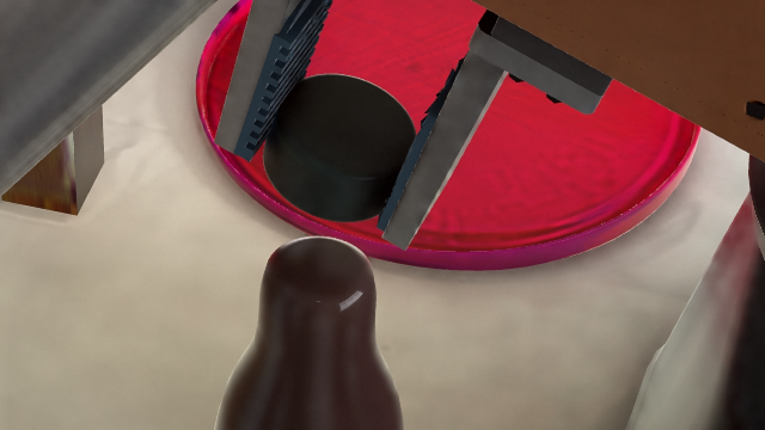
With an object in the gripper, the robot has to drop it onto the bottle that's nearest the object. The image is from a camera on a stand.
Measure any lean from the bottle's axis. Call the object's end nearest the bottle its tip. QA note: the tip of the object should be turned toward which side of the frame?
Right
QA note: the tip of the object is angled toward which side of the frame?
Left
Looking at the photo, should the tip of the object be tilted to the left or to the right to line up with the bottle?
To the right.
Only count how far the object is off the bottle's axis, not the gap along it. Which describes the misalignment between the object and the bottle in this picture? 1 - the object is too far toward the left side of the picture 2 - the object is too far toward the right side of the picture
2
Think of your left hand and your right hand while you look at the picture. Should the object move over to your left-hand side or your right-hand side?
It should move over to the left-hand side.
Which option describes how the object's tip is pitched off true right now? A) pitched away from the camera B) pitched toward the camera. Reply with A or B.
A
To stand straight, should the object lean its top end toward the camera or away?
away
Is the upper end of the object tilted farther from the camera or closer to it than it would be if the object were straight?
closer
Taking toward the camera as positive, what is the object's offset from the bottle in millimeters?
-2.4 mm
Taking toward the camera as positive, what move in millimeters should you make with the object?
2.4 mm
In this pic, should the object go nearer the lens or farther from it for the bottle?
Nearer
